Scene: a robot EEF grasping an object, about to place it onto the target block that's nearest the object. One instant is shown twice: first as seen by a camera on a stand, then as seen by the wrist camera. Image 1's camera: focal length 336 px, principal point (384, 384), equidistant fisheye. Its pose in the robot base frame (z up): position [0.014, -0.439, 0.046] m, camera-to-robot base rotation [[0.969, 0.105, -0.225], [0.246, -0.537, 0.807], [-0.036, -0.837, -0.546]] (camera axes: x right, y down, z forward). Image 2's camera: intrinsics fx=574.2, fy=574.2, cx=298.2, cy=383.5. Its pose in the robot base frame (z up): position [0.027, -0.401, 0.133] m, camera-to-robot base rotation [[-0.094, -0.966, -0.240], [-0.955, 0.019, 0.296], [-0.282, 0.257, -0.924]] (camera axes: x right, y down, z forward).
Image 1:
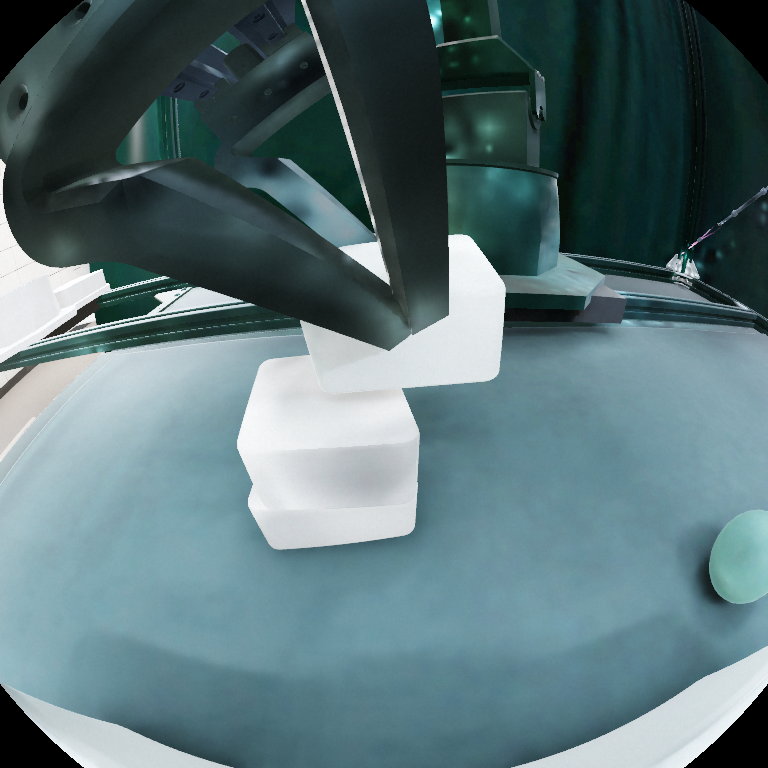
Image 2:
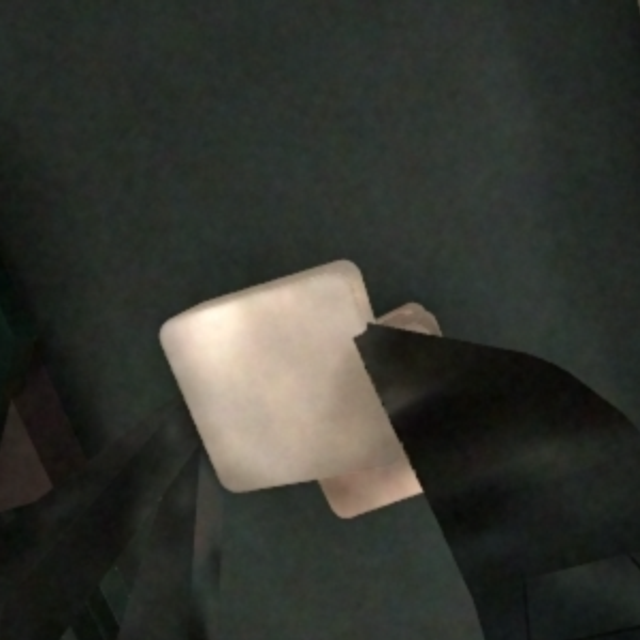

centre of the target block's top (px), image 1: (323, 389)
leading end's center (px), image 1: (407, 339)
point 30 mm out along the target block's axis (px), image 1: (306, 268)
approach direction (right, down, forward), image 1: [0.04, 0.84, 0.55]
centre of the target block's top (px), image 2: (376, 428)
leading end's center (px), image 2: (297, 365)
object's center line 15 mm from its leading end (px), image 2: (286, 385)
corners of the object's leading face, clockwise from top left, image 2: (189, 306), (354, 252), (406, 423), (248, 462)
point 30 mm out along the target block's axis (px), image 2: (352, 478)
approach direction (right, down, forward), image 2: [0.28, -0.26, 0.92]
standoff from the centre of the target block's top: 7.2 mm
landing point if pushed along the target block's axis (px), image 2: (306, 358)
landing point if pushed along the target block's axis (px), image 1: (407, 363)

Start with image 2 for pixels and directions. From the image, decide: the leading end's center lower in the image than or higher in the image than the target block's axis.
higher

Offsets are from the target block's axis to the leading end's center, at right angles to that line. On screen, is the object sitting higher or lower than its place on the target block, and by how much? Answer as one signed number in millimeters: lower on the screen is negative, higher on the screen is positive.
+16.2 mm

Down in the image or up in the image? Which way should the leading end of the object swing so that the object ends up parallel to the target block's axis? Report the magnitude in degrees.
down, 3 degrees

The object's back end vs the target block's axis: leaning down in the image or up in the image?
down

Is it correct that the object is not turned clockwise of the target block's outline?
No

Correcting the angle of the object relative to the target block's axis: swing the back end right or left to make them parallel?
left

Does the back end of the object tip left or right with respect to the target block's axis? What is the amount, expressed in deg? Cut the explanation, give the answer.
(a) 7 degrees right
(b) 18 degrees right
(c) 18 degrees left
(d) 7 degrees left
a

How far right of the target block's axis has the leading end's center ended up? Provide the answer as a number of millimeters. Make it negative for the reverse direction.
-17.9

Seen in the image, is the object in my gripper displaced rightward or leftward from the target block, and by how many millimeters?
Leftward, 17.9 mm

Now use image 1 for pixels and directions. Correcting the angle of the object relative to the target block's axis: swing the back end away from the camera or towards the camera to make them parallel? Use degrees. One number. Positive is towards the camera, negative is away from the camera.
-6
